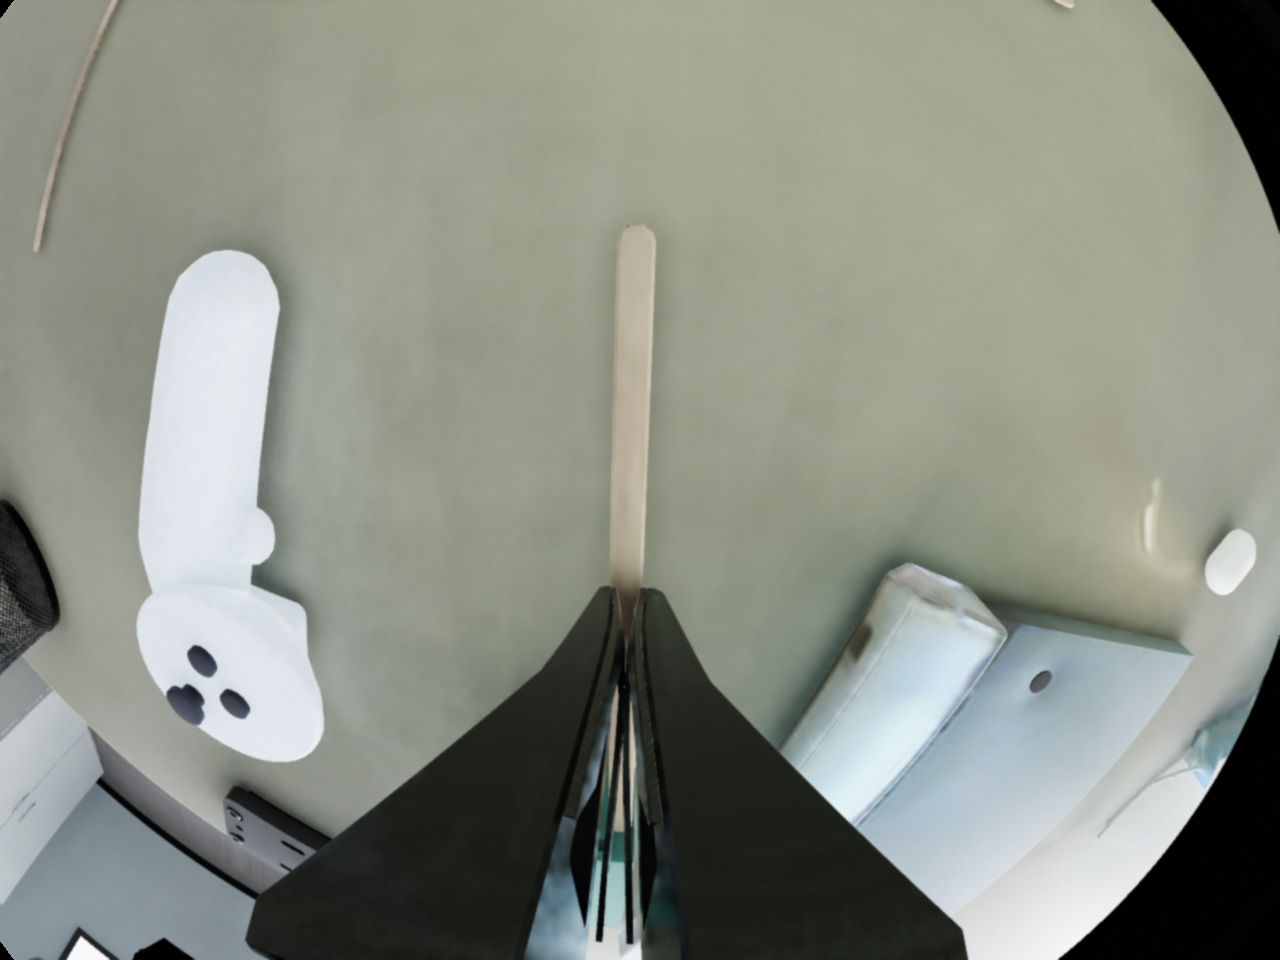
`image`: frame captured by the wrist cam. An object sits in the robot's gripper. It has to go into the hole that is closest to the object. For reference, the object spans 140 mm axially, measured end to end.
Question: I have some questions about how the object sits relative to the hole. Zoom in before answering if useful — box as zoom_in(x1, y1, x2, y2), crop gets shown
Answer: zoom_in(570, 750, 690, 870)
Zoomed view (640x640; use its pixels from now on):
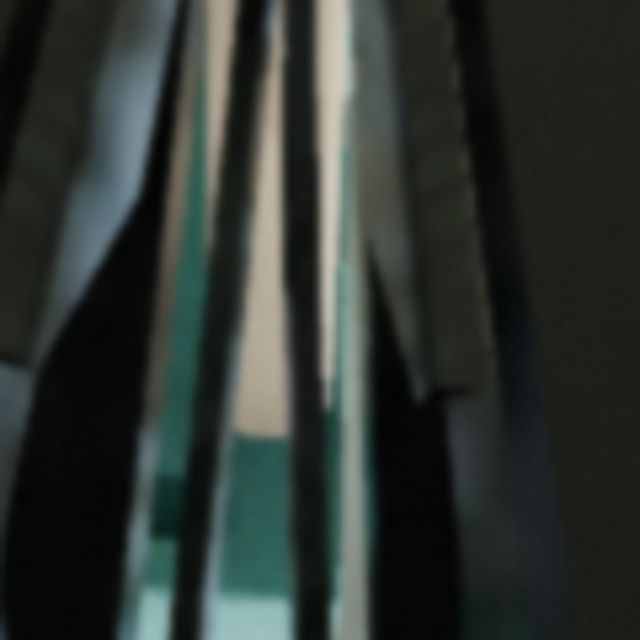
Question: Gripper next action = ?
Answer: Tilt the object's rear end 4° right, pivoting on its leading end. Shift the object 4.9 mm left and 4.5 mm towards the camera. Then slide it straight in.
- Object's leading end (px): [268, 430]
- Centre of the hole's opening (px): [157, 506]
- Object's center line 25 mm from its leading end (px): [274, 126]
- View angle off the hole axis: 31°
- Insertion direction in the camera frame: [-0.10, 0.93, 0.35]
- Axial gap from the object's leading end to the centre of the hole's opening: 1.7 mm
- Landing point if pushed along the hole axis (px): [265, 447]
